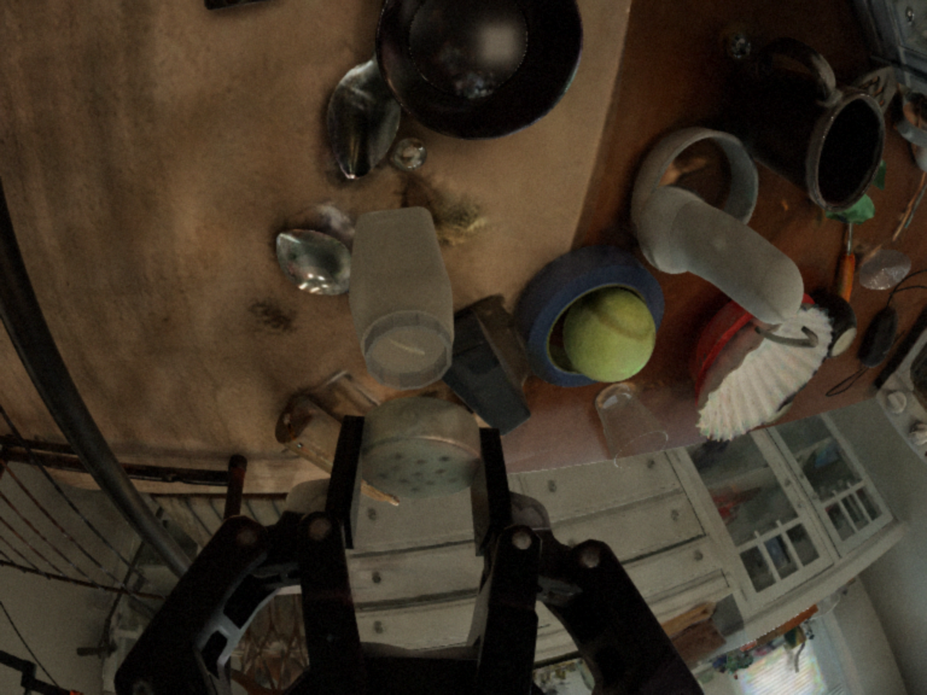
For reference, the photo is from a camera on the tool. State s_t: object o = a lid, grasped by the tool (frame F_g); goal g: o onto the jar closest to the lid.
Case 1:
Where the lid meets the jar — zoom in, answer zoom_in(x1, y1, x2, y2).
zoom_in(310, 270, 530, 490)
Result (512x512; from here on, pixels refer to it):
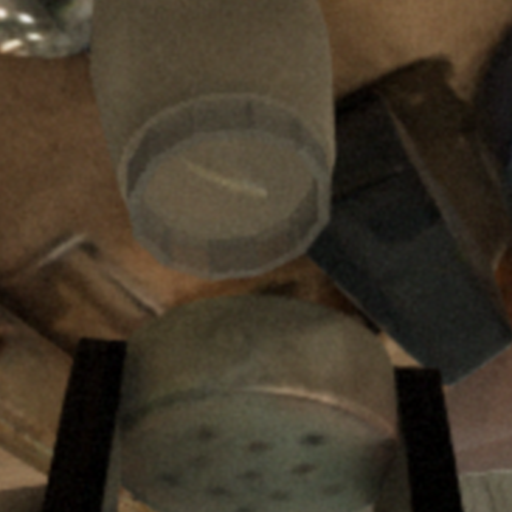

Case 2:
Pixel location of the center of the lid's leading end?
[254, 378]

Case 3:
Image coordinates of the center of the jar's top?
[230, 209]

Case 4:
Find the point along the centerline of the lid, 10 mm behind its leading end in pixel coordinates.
[253, 436]

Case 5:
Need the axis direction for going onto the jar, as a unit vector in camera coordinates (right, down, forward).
[-0.18, -0.66, 0.73]

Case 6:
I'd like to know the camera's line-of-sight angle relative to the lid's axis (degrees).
54

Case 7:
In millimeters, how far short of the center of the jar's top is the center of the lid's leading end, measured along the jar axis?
36.5 mm

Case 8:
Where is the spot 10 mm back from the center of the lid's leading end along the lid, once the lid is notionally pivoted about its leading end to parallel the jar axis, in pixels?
[262, 434]

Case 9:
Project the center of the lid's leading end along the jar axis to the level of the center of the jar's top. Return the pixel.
[231, 209]

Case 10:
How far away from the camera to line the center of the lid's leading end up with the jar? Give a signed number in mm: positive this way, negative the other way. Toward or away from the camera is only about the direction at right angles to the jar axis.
0.1

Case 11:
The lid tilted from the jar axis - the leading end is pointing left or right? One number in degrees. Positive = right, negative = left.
7

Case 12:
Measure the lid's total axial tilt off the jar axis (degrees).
8
